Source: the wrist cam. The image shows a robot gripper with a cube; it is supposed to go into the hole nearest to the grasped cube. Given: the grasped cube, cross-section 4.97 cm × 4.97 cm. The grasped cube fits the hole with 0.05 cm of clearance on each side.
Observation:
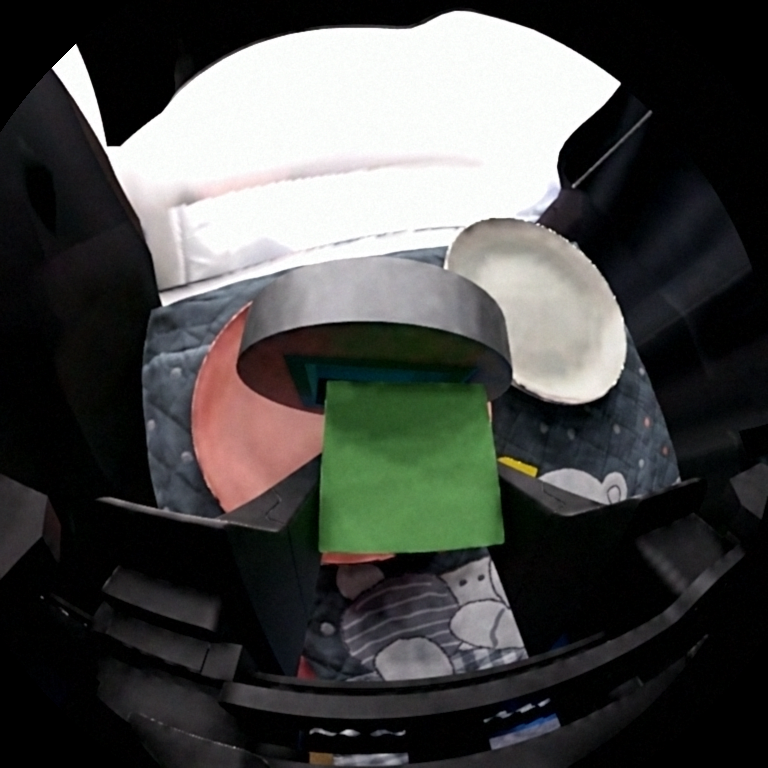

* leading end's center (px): [399, 413]
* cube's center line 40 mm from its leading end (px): [402, 521]
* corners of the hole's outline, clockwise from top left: [304, 363], [455, 373], [420, 410], [315, 404]
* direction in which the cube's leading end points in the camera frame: [-0.02, -0.88, 0.48]
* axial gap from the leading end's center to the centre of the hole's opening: 10.1 mm
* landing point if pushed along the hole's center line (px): [399, 387]
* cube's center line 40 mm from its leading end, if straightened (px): [397, 521]
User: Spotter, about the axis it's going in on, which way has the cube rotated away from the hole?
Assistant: Counterclockwise
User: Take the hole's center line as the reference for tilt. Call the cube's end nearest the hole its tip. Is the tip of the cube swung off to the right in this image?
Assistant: No.
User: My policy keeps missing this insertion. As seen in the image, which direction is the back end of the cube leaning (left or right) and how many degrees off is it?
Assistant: Right, 2 degrees
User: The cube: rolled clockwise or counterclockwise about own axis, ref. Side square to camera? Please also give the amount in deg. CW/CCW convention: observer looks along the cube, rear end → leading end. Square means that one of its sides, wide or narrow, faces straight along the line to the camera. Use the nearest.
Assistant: clockwise, 8 degrees
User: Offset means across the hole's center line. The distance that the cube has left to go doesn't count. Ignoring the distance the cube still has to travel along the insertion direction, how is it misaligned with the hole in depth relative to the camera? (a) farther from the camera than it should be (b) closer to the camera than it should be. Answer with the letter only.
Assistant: b
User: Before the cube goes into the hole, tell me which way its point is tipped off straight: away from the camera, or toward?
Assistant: Away
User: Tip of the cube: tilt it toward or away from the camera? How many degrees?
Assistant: Toward, 9°
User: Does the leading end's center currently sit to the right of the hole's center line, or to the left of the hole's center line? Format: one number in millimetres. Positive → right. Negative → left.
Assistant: +9.9
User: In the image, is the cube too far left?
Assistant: No
